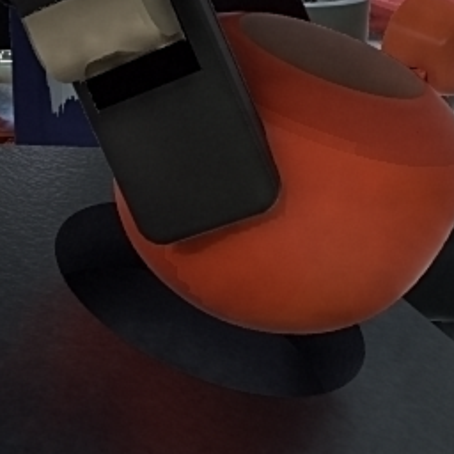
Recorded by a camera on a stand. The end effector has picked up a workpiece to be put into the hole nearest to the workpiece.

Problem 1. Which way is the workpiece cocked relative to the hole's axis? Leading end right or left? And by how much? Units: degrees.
1° right
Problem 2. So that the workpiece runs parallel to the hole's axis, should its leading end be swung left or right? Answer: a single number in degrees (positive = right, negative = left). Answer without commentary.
-1
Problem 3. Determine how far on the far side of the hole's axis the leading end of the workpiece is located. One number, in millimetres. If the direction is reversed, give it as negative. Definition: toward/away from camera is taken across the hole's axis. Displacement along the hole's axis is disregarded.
5
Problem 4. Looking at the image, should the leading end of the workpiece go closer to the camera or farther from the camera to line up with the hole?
Closer
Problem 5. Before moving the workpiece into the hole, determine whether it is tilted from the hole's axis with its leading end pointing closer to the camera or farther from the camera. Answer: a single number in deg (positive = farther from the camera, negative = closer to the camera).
1
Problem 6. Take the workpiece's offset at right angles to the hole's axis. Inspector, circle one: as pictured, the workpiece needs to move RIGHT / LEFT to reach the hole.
Left
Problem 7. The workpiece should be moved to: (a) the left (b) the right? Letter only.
a
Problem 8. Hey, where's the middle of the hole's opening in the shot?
[211, 287]
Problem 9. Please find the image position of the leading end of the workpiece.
[235, 279]
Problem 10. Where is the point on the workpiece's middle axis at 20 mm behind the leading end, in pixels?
[275, 181]
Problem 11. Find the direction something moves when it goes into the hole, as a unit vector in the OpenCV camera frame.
[-0.33, 0.87, 0.38]
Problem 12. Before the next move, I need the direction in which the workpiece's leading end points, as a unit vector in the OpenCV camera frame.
[-0.30, 0.87, 0.39]
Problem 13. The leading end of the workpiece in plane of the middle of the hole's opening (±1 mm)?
Yes
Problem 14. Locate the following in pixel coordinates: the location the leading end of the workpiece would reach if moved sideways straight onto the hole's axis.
[212, 284]
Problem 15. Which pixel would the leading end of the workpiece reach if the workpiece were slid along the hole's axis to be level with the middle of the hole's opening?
[234, 282]
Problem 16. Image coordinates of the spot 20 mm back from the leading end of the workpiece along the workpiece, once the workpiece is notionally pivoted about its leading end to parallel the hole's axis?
[279, 181]
